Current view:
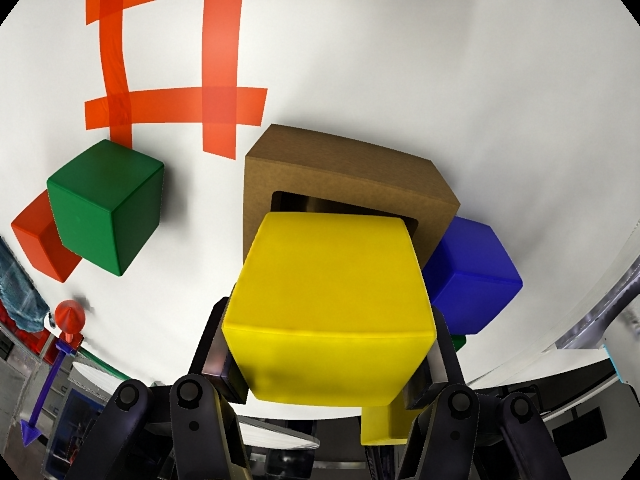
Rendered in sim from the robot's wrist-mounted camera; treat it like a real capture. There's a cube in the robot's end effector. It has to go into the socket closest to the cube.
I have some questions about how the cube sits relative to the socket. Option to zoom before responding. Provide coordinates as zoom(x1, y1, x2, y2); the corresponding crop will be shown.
zoom(190, 160, 510, 480)
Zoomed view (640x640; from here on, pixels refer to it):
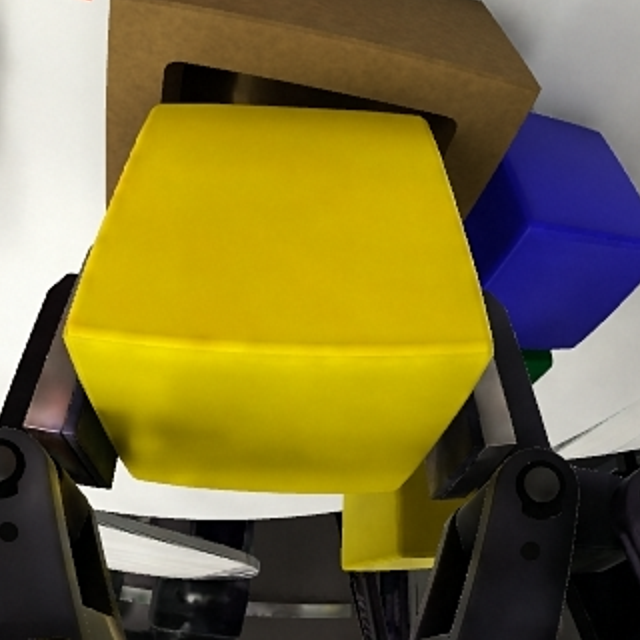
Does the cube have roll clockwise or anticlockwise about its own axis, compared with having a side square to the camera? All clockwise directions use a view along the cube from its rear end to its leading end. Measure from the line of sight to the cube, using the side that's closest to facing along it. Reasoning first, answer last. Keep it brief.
Across its leading end, its midline runs from (162, 203) to (404, 214)
Square to the camera, that would run from (162, 207) to (405, 209)
So it's rolled about 3° clockwise
Answer: clockwise
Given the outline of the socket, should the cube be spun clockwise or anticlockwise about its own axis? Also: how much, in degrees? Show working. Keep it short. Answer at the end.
Across its leading end, its midline runs from (162, 203) to (404, 214)
Matched to the socket, that would run from (161, 187) to (398, 228)
So it's rolled about 10° anticlockwise
Answer: clockwise, 10 deg
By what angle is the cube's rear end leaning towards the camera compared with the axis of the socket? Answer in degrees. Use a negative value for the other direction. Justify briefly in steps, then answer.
If it were straight, the cube would be seen about 46° from end-on
It's seen about 42° from end-on
Its rear end leans 46 - 42 = 4° nearer to the camera, so its leading end points further from the camera
Answer: 4
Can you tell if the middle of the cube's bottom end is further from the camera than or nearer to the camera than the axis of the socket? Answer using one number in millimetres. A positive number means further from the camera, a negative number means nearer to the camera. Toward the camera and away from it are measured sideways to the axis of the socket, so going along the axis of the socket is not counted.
0.6
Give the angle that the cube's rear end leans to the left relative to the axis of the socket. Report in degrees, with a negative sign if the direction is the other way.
-1
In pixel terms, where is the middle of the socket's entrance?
(286, 198)
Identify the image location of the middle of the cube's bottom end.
(284, 209)
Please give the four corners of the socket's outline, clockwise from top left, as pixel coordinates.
(165, 57), (463, 120), (369, 292), (148, 255)
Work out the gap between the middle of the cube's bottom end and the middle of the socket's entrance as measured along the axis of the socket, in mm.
2.7 mm
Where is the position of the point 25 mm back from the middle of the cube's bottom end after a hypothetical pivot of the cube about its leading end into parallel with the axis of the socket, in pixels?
(279, 313)
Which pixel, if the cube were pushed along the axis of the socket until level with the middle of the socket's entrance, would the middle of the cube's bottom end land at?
(284, 200)
